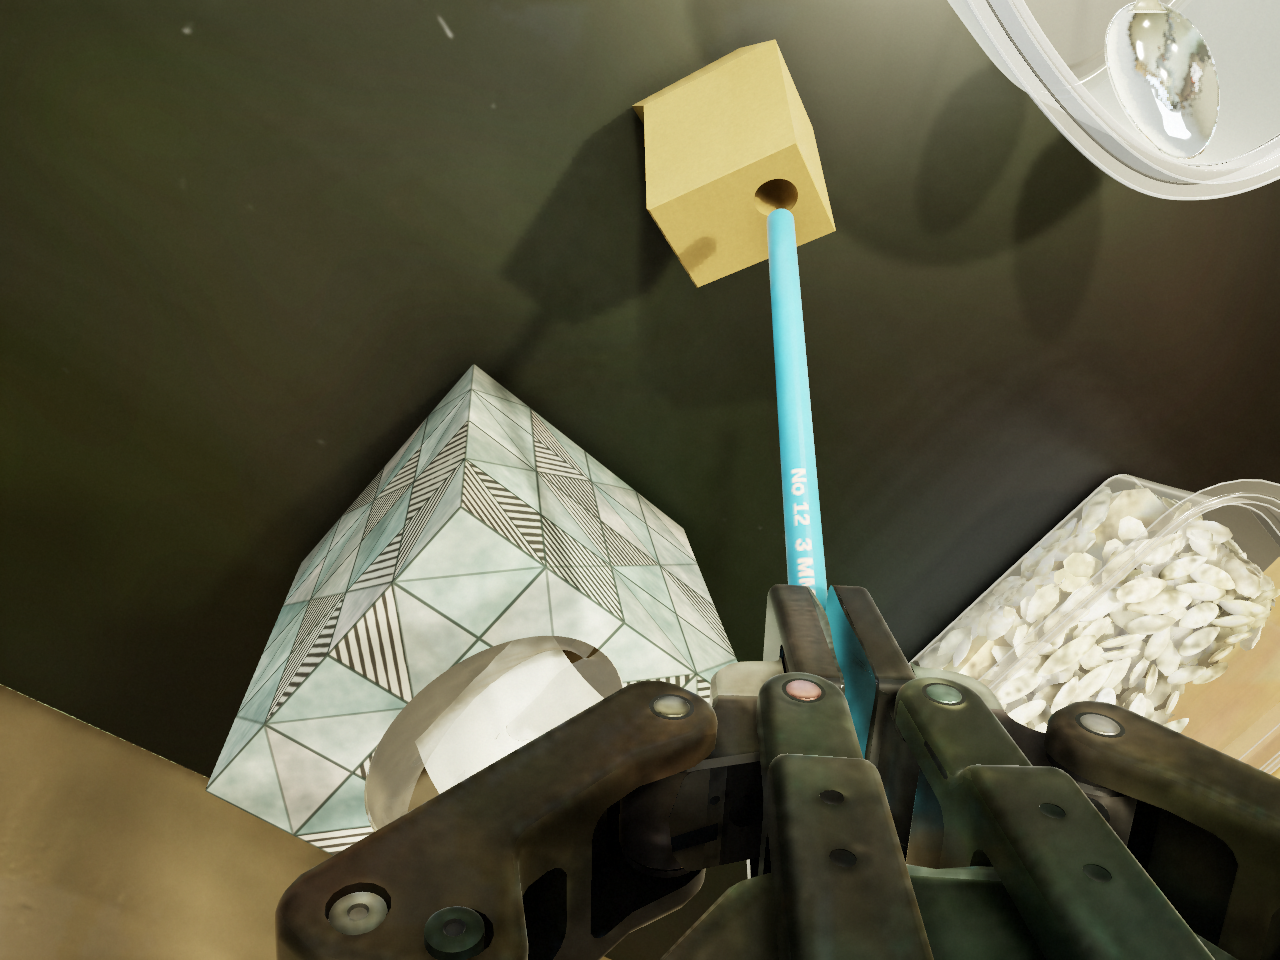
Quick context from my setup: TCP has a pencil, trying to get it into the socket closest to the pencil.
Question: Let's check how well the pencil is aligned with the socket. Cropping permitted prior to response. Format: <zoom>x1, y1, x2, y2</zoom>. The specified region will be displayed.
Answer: <zoom>660, 70, 870, 280</zoom>
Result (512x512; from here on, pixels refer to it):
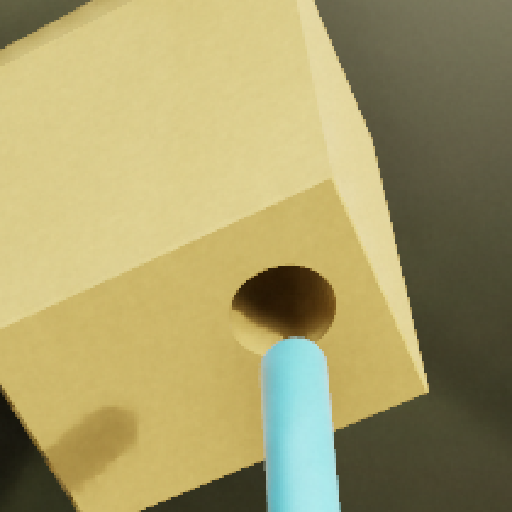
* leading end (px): [292, 361]
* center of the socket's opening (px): [282, 311]
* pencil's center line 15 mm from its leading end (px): [299, 449]
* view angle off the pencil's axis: 37°
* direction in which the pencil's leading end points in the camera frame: [0.05, -0.80, 0.60]
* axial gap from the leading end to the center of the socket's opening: 15 mm
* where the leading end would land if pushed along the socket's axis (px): [278, 281]
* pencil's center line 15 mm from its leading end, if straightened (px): [307, 450]

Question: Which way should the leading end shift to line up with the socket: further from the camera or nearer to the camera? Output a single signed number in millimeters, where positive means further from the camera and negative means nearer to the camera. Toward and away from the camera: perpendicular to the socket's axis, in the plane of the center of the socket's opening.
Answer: 4

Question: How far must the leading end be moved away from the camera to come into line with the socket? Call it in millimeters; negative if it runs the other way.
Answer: 4

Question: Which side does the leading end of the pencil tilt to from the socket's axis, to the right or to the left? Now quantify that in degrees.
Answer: 3° right

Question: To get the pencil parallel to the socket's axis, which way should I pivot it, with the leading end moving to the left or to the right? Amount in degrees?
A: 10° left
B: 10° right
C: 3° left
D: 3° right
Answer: C
